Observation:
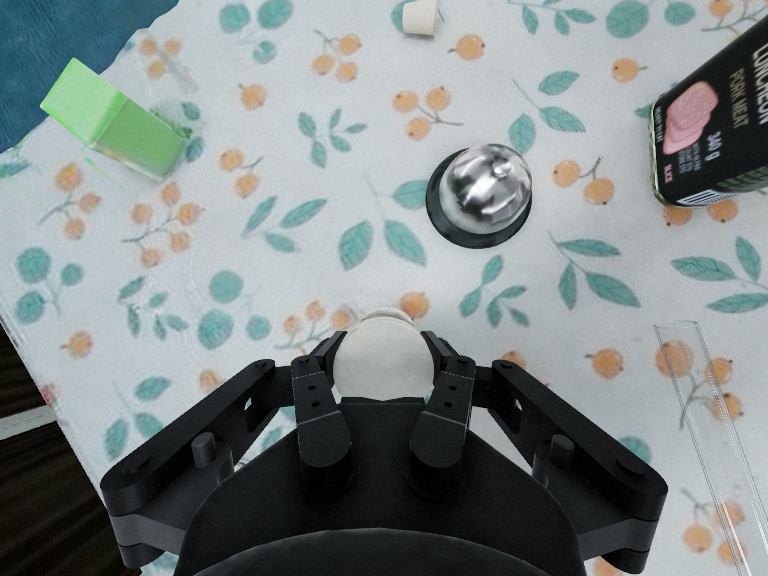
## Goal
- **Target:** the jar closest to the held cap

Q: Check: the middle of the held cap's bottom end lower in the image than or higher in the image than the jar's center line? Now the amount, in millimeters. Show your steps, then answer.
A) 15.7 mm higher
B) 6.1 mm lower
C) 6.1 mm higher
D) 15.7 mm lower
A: Leading end at (383, 362), jar at (382, 350)
Gap along the axis ≈ 4.2 mm
Pushed straight on, it lands at (384, 360)
Its miss has a component of 10.2 px down in the image
Scale that way ≈ 1.66 px/mm
Offset = 10.2 / 1.66 = 6.1 mm
So: B

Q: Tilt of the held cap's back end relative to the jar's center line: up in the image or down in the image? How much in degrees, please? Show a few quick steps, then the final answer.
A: Leading end at (383, 362)
10 mm back along its center line: (383, 369)
If it were straight, that would be at (382, 367)
The difference has a component of 2.4 px down in the image
At about 1.86 px/mm, that's 2.4 / 1.86 = 1.3 mm
Its back end leans asin(1.3 / 10) = 7° that way, so its leading end points up in the image
So: down, 7°
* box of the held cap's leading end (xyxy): [337, 316, 430, 406]
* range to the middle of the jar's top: 14.1 cm
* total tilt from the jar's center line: 8°
